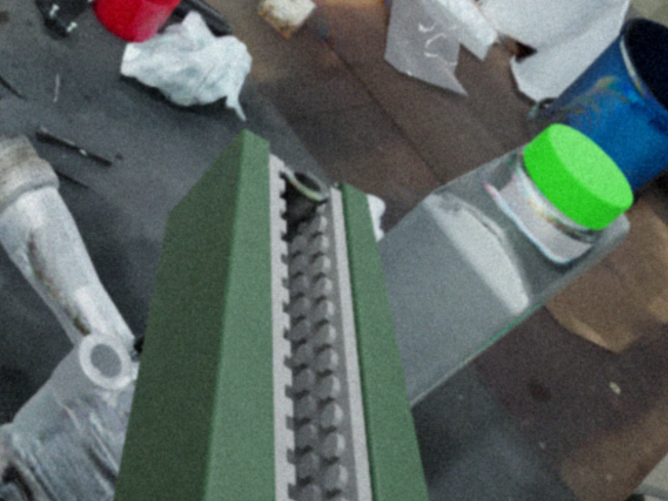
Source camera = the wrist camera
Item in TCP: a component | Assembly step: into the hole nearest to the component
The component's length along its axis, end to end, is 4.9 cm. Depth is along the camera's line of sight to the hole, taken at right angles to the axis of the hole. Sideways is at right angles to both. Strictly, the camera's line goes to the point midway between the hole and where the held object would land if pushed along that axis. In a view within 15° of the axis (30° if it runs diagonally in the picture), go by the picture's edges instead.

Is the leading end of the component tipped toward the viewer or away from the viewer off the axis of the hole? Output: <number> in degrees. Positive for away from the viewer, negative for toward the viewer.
-2

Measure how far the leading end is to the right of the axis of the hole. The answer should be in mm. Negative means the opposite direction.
+4.1

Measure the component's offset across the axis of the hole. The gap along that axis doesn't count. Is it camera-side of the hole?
Yes.
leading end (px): [145, 352]
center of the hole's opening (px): [106, 360]
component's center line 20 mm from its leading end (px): [206, 288]
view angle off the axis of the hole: 43°
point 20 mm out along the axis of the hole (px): [160, 302]
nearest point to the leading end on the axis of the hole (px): [139, 325]
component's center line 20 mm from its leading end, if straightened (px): [204, 291]
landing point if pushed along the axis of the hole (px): [111, 387]
